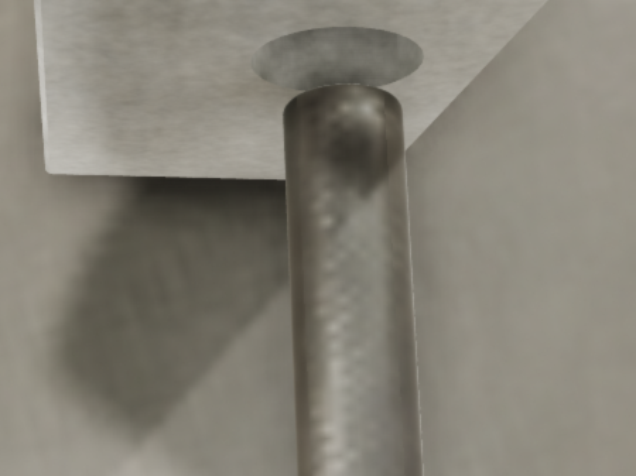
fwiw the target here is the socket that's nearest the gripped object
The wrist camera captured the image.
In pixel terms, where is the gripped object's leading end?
[342, 105]
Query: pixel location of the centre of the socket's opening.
[337, 61]
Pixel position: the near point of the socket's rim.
[335, 26]
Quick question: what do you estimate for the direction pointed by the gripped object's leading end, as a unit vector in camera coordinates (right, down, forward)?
[-0.05, -0.99, 0.16]
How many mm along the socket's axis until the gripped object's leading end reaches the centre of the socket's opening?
3.1 mm
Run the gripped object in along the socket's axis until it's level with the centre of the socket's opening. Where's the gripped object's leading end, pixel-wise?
[340, 72]
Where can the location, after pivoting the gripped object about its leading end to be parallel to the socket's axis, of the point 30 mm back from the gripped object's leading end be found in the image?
[356, 434]
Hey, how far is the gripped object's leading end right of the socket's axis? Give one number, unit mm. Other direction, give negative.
+0.3
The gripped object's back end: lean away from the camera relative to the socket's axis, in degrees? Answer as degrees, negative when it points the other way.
-5
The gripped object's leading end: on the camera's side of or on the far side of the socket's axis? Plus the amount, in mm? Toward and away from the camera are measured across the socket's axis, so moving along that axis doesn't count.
Far side, 2.6 mm
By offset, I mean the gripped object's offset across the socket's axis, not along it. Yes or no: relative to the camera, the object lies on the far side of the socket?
Yes
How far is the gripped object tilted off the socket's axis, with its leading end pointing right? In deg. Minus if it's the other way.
0
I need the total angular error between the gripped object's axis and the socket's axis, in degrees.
5 deg
